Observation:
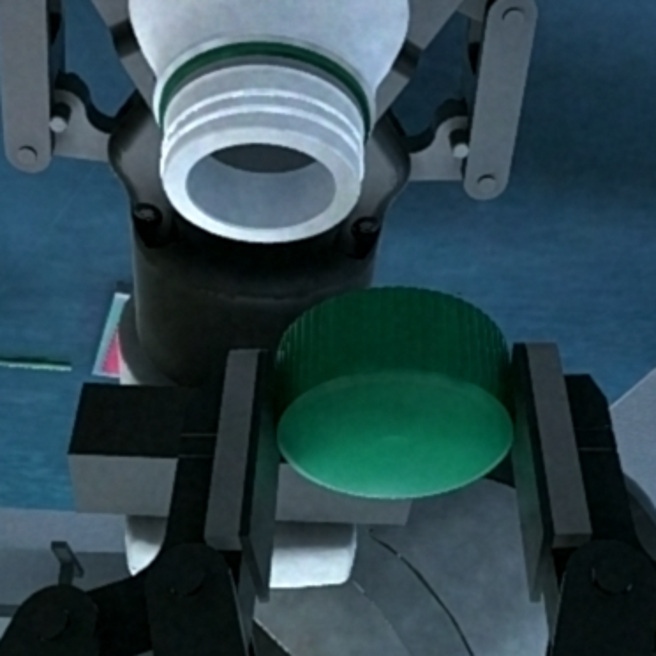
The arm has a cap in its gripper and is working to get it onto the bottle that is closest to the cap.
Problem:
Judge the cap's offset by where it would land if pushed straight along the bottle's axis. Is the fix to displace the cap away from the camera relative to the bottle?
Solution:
No

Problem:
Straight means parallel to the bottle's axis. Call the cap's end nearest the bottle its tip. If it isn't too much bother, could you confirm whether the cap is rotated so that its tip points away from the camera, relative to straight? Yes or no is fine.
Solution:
Yes

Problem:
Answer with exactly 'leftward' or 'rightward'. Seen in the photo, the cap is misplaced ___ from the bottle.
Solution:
rightward
